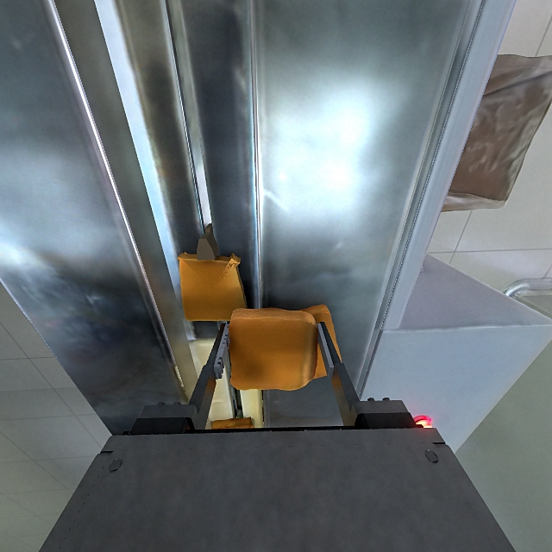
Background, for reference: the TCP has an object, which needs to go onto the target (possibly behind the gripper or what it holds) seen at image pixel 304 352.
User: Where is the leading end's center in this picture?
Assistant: (273,346)
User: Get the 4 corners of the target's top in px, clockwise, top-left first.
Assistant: (257,328), (332,309), (344,373), (282,387)
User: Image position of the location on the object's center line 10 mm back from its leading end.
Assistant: (273,355)
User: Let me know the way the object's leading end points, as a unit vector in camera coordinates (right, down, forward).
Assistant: [-0.02, -0.48, 0.88]
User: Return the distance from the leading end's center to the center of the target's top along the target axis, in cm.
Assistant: 0.50
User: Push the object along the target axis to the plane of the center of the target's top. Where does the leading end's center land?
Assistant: (273,342)
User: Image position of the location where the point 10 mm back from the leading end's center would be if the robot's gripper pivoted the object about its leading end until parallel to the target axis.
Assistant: (273,355)
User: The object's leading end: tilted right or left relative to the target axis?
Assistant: Right
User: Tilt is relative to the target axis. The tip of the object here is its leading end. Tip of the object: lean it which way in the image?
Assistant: Left
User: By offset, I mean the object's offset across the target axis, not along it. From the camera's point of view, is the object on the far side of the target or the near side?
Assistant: The near side
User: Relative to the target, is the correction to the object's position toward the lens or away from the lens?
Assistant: Away from the lens
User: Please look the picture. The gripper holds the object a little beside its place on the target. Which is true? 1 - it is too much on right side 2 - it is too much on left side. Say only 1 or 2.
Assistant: 2
